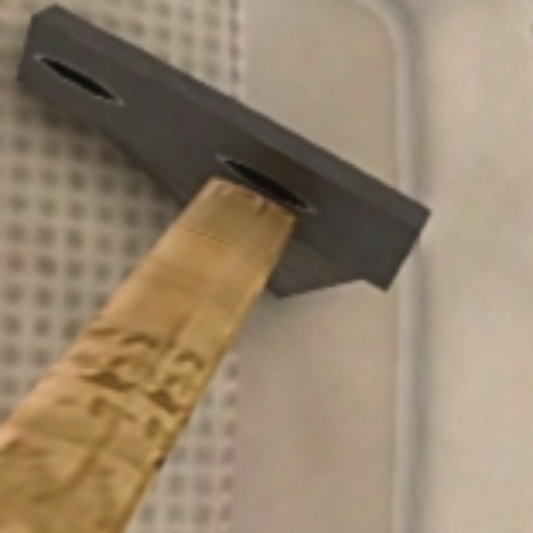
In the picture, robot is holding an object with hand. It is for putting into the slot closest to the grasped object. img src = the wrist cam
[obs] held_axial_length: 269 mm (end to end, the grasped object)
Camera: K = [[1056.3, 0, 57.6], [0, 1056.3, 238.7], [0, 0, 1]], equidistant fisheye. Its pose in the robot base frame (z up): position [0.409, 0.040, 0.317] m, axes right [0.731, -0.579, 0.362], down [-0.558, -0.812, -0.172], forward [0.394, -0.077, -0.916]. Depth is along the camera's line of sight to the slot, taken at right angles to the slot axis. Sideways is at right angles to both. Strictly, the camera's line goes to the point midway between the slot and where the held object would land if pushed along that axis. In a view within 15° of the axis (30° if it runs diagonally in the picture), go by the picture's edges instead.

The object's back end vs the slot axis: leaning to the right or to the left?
Right
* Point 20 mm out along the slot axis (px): (243,208)
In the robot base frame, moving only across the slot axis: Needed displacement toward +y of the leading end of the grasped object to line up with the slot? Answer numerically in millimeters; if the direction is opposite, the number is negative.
1.6
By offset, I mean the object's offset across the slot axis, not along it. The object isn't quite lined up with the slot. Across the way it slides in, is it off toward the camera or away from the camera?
away
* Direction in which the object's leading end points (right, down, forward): [0.39, -0.36, 0.85]
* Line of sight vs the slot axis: 33 degrees
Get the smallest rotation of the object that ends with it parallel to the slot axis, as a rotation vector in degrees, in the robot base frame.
[0, -12, 0]
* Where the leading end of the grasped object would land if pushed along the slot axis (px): (261,191)
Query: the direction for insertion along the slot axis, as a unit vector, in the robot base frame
[0.92, 0.00, -0.39]
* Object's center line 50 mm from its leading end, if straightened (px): (192,265)
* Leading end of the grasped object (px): (256,197)
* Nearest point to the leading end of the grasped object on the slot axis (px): (260,189)
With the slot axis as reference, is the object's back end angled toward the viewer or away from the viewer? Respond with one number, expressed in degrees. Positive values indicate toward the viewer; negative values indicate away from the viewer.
11
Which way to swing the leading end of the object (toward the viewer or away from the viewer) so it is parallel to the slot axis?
Toward
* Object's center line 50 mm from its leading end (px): (219,252)
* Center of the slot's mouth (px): (266,183)
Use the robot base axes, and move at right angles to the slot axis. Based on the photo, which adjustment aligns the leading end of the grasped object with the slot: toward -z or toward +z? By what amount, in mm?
+z, 3.0 mm
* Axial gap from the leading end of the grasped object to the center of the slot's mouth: 5.0 mm
